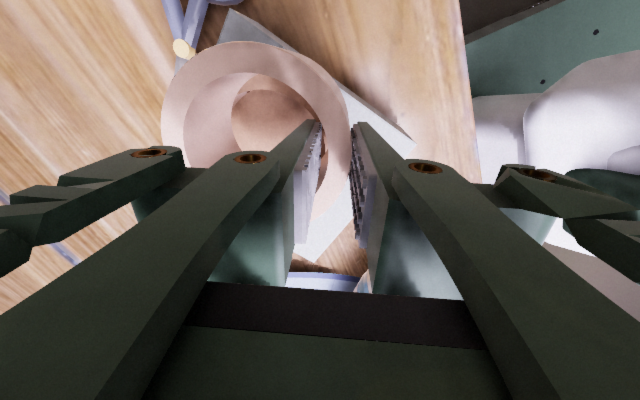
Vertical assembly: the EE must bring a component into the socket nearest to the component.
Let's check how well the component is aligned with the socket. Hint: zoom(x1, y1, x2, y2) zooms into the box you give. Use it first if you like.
zoom(200, 0, 480, 280)
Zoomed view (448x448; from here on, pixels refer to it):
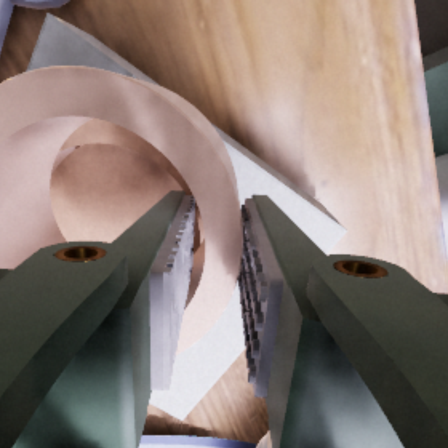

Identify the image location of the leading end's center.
[130, 204]

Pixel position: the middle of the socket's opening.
[108, 244]

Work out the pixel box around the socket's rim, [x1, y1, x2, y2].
[16, 143, 200, 324]

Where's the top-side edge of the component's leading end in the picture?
[121, 78]

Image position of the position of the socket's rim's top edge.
[98, 143]

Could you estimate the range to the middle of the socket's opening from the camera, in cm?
18.1 cm

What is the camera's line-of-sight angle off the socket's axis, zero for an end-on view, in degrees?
24°

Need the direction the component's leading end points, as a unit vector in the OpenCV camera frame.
[0.08, -0.48, 0.88]

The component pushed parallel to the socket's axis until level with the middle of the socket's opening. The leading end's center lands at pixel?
[140, 193]

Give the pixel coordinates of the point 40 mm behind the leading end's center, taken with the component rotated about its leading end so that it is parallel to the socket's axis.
[100, 235]

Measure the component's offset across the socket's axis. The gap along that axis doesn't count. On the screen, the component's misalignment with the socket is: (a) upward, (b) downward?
(a) upward

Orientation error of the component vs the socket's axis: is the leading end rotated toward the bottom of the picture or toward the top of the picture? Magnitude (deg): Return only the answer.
0°
